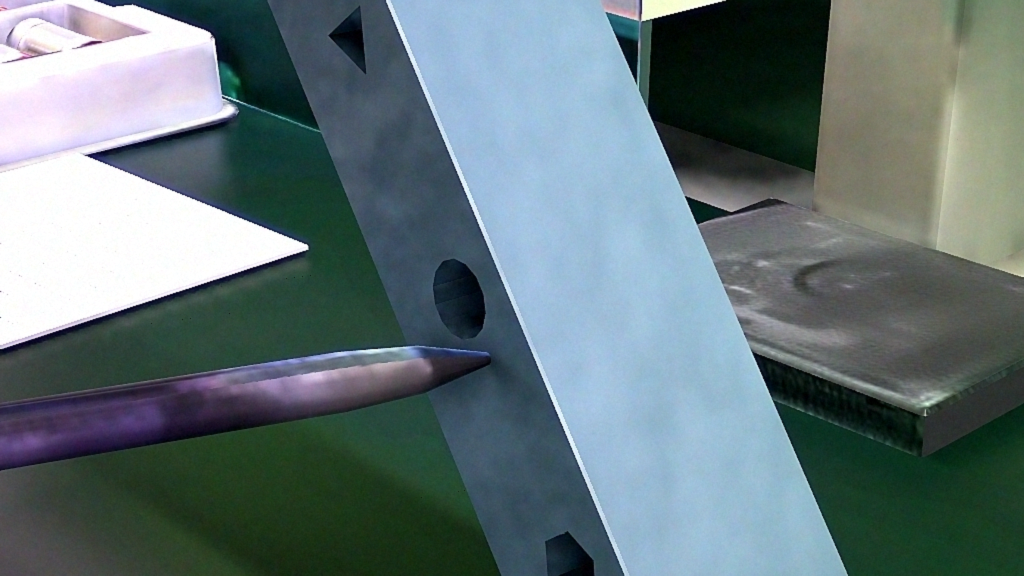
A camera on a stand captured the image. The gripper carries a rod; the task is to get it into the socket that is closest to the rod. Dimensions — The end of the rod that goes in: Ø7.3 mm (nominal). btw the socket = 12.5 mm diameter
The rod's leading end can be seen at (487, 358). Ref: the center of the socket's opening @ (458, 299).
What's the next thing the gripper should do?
Swing the rod's tail end 7 degrees toward the bottom of the picture and 2 degrees toward the viewer, pivoting on its leading end. Move the rod 10 mm toward the top of the picture and 3 mm away from the viewer. Then push it straight in.

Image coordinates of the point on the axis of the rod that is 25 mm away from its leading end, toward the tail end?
(339, 382)

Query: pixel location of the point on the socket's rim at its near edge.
(482, 291)

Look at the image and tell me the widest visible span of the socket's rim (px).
83

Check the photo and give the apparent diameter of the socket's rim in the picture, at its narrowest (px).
48

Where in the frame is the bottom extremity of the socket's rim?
(471, 339)

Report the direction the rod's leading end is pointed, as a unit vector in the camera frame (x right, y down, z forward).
[0.82, -0.11, 0.56]

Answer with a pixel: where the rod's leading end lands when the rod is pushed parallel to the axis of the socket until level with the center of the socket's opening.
(489, 358)

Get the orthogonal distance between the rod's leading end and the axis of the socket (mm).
10

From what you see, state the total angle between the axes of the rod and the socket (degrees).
8
